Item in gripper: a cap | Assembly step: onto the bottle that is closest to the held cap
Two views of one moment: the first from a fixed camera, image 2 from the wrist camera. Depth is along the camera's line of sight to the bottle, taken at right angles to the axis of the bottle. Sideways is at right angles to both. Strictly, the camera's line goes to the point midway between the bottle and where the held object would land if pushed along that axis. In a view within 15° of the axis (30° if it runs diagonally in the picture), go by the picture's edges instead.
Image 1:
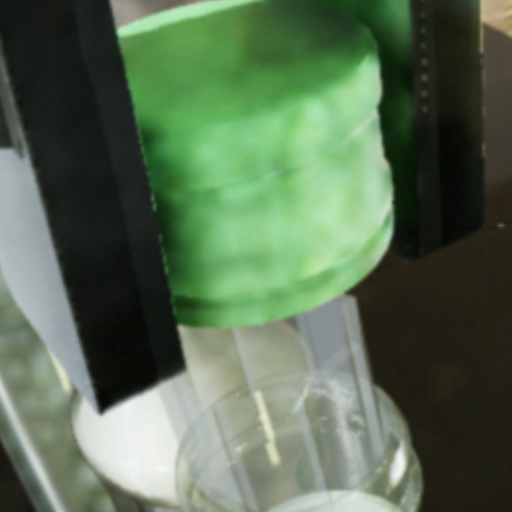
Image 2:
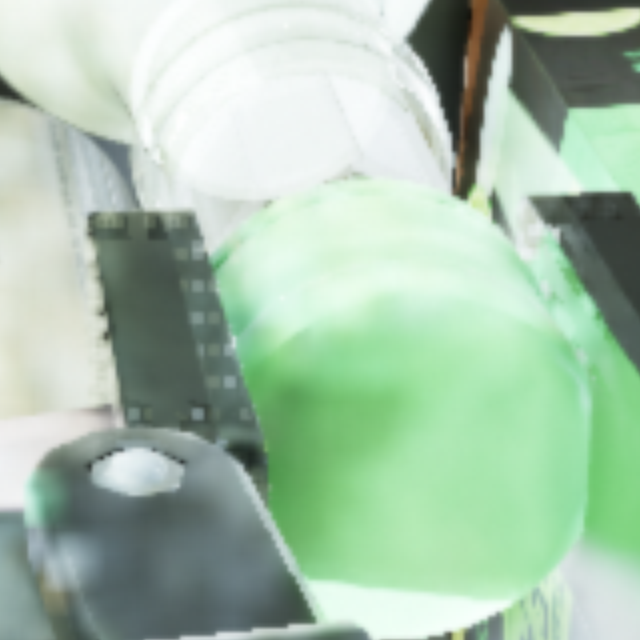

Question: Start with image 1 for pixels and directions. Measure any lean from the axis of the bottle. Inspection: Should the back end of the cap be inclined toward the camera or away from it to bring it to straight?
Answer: The back end should be inclined 4.2° away from the camera.

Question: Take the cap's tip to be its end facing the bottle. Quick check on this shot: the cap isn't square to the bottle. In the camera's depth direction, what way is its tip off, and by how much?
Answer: Away from the camera, 4.2°

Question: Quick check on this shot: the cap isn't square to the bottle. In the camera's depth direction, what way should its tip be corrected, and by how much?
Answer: Toward the camera, 4.2°

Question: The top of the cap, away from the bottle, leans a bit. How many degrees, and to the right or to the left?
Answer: 3.7° to the right

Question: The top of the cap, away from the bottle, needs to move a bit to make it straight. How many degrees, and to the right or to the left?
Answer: 3.7° to the left

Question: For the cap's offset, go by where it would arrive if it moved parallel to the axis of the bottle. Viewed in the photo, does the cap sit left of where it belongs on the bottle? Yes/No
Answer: No

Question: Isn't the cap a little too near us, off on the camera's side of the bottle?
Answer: Yes
